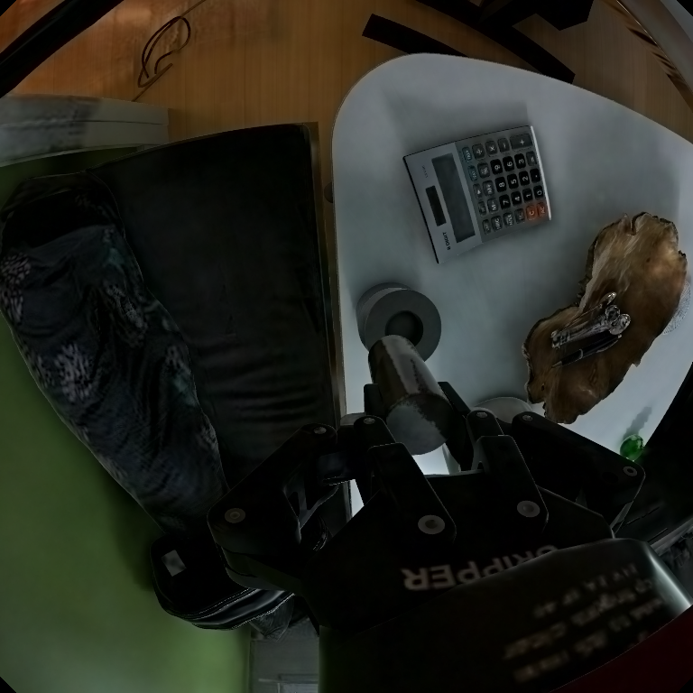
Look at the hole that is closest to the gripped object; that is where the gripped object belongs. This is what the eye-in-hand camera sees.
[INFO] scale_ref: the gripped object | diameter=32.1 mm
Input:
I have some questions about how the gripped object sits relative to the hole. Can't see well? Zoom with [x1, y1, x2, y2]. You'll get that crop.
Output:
[240, 250, 480, 490]
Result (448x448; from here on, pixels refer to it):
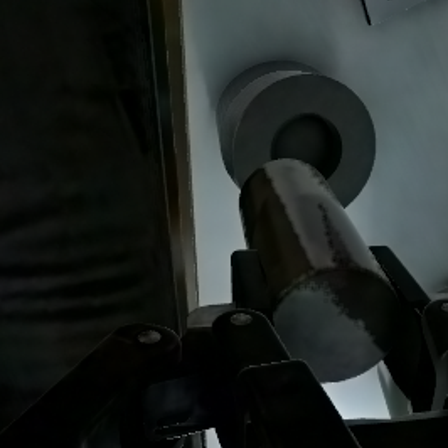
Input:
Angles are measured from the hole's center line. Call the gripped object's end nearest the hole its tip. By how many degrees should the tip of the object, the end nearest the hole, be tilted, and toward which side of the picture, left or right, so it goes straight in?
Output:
7.1° to the left
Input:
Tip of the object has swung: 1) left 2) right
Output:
2
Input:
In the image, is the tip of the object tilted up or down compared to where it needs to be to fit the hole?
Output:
up
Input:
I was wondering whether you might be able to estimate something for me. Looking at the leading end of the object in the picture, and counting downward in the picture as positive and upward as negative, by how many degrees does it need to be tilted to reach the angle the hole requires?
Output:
+5.4°
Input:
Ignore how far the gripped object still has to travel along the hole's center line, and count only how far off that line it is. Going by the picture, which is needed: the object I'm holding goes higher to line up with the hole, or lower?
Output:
higher
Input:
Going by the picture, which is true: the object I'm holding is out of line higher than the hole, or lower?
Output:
lower
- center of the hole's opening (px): [307, 150]
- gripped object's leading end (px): [284, 202]
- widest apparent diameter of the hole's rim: 76 px
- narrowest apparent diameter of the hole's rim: 70 px
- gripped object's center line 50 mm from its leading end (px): [310, 267]
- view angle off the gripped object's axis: 22.4°
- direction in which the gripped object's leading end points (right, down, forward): [-0.01, -0.32, 0.95]
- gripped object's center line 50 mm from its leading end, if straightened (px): [334, 250]
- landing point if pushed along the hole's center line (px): [238, 158]
